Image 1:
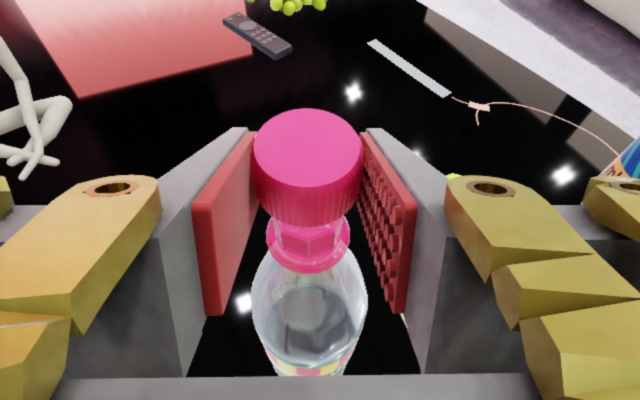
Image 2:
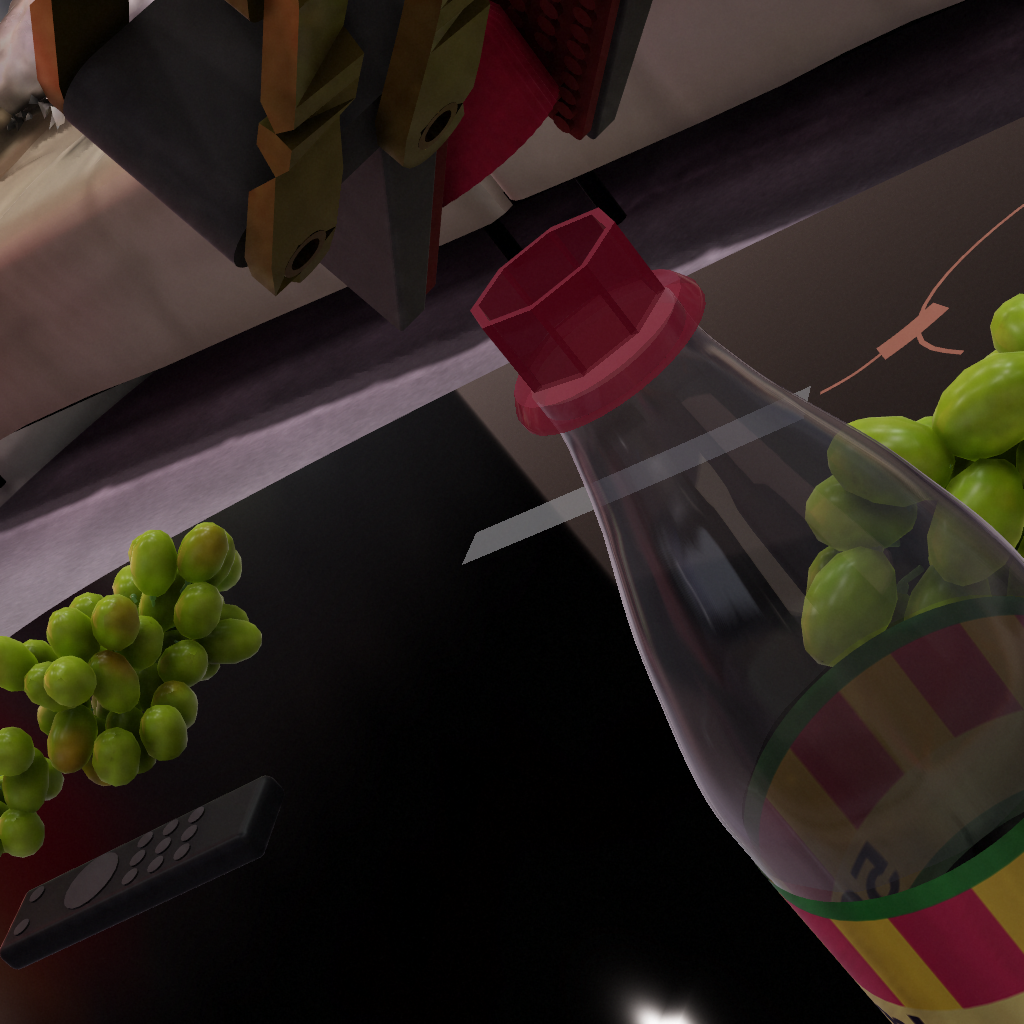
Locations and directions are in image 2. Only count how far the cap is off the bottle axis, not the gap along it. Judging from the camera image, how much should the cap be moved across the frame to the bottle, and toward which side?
1.5 mm toward the left
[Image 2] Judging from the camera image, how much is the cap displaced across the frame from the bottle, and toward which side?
1.5 mm toward the right
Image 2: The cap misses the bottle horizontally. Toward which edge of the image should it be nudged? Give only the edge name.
left
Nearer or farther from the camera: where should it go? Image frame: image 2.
farther
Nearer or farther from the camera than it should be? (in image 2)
nearer
